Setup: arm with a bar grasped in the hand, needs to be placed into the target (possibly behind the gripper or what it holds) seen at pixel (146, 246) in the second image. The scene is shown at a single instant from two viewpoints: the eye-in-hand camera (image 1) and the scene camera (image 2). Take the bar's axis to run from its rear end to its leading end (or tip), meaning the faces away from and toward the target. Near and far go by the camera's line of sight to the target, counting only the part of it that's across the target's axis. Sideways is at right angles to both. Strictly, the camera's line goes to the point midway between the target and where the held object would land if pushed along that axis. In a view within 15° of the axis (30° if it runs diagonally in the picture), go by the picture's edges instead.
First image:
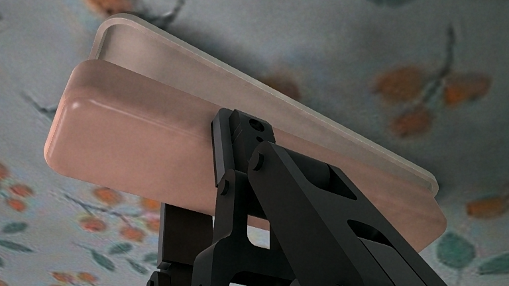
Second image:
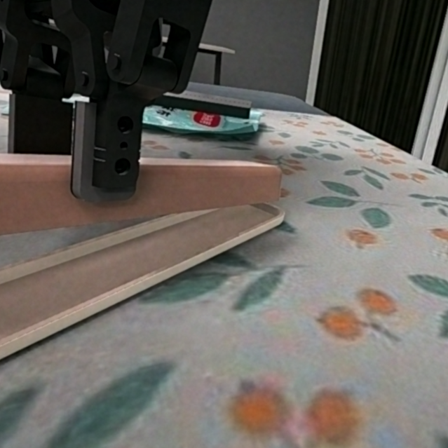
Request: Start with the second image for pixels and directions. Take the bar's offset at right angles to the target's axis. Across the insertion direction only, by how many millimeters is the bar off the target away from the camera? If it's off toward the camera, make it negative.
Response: +1.4 mm
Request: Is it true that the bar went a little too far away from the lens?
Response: Yes
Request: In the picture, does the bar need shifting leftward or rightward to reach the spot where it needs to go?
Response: It needs shifting rightward.
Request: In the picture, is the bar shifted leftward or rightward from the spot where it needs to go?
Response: It's shifted leftward.
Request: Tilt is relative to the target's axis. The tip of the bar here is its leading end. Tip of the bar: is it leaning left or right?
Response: Left.
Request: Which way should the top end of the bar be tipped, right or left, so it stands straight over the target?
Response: It should be tipped left.
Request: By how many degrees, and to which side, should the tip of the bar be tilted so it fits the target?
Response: 2.7° to the right
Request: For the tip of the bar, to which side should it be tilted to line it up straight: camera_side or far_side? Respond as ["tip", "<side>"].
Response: ["tip", "far_side"]
